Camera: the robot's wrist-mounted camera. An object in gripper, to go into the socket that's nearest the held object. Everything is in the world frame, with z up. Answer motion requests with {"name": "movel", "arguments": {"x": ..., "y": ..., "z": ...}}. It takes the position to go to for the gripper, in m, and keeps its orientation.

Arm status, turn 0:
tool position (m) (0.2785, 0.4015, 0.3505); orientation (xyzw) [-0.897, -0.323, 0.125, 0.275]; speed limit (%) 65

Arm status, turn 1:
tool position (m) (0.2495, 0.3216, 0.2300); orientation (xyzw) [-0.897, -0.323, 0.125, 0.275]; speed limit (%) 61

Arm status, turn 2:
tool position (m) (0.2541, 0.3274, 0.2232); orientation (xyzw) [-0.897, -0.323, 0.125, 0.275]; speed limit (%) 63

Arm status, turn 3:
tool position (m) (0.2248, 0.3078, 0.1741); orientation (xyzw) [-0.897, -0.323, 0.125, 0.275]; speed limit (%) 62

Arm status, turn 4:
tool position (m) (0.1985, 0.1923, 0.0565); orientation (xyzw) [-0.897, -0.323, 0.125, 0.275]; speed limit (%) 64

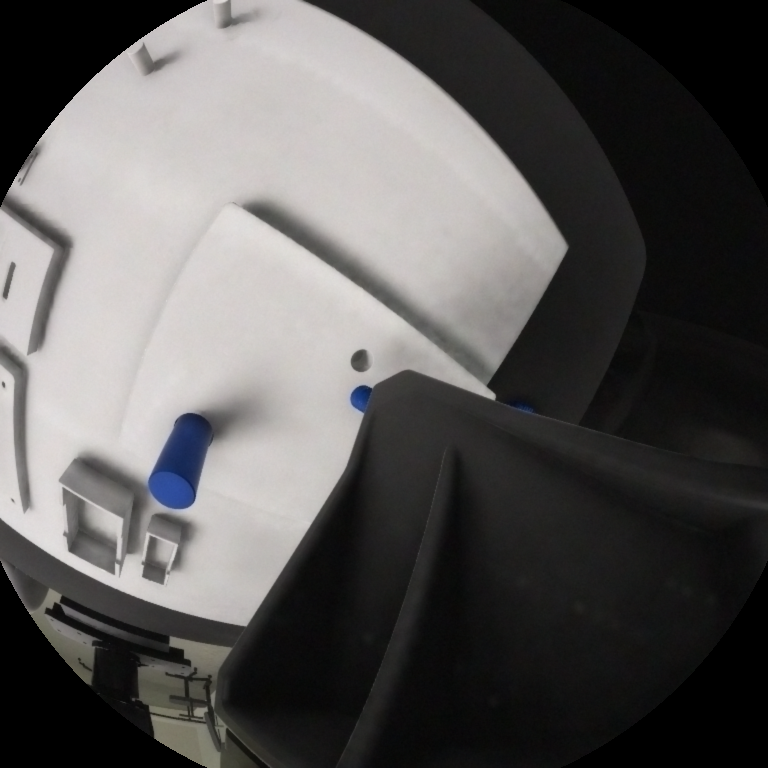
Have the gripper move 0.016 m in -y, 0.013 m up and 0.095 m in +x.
{"name": "movel", "arguments": {"x": 0.2935, "y": 0.1763, "z": 0.0695}}
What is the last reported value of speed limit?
64%
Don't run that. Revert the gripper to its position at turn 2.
{"name": "movel", "arguments": {"x": 0.2541, "y": 0.3274, "z": 0.2232}}
